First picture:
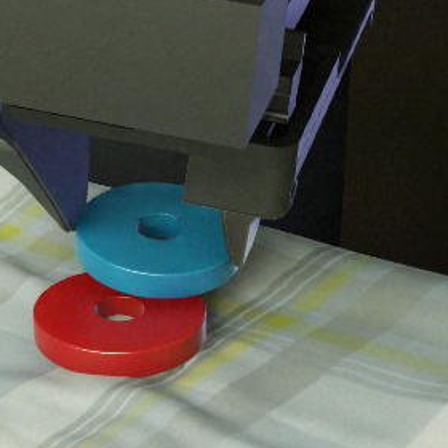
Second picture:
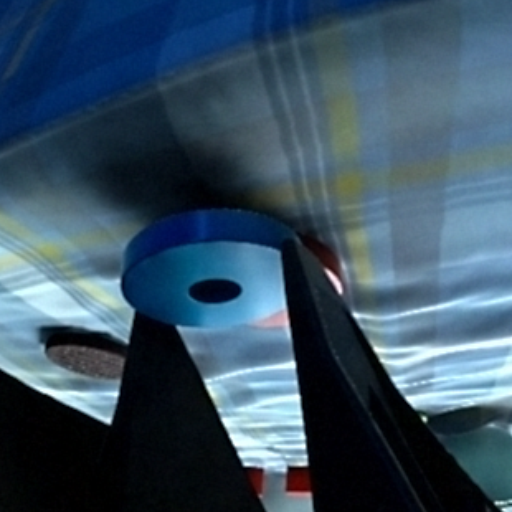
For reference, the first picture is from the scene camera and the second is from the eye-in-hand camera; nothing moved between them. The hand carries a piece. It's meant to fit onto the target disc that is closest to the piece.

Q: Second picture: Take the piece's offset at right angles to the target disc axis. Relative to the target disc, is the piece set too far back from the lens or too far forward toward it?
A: Too far forward toward the lens, 22.2 mm.
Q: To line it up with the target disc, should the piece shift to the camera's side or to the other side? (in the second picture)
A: the other side
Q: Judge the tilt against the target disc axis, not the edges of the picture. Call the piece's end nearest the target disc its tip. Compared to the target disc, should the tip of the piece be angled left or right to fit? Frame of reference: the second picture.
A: Right.
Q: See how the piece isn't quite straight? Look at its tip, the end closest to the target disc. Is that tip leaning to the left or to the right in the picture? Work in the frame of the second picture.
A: Left
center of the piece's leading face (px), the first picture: [157, 251]
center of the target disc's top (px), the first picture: [119, 308]
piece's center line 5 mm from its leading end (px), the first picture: [159, 235]
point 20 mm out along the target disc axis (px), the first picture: [118, 239]
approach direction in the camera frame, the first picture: [0.02, 0.88, 0.47]
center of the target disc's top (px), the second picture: [264, 294]
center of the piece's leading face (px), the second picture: [212, 262]
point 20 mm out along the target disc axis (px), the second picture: [261, 359]
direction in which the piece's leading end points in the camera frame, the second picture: [-0.02, -0.83, 0.55]
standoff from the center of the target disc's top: 4.0 mm
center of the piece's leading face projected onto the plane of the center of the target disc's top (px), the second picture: [214, 249]
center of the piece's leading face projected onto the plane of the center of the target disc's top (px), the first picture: [157, 264]
